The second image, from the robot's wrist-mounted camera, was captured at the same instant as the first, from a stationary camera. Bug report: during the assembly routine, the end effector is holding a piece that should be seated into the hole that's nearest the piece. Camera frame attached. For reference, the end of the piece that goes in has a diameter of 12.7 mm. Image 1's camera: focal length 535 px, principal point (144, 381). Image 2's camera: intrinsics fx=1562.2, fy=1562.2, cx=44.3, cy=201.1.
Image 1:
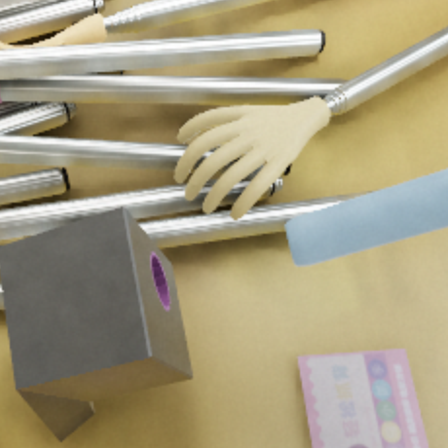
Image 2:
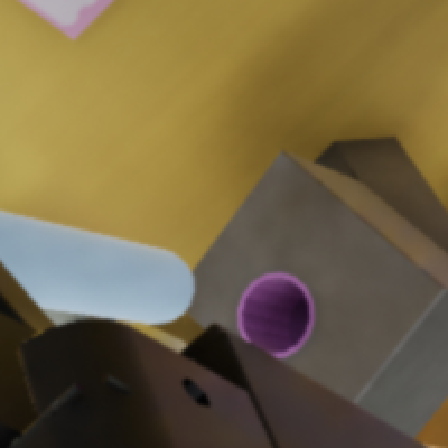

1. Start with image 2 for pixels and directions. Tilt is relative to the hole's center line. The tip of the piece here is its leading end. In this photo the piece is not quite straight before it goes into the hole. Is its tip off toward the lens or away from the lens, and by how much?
Away from the lens, 3°
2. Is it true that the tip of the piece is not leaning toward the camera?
Yes
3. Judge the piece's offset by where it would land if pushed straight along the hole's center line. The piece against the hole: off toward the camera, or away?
away
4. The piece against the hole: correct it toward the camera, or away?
toward the camera
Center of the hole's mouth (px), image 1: (160, 281)
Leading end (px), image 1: (289, 245)
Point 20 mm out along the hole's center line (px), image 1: (234, 261)
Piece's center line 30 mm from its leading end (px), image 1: (418, 206)
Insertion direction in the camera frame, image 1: [-0.94, 0.21, 0.28]
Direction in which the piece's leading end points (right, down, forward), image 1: [-0.92, 0.21, 0.33]
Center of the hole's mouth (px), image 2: (275, 315)
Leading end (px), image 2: (166, 288)
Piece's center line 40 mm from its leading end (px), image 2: (32, 262)
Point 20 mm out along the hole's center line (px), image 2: (220, 302)
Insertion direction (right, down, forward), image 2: [0.60, 0.17, 0.78]
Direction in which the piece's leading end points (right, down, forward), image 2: [0.56, 0.14, 0.82]
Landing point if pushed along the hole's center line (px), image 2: (264, 311)
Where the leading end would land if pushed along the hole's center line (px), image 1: (162, 280)
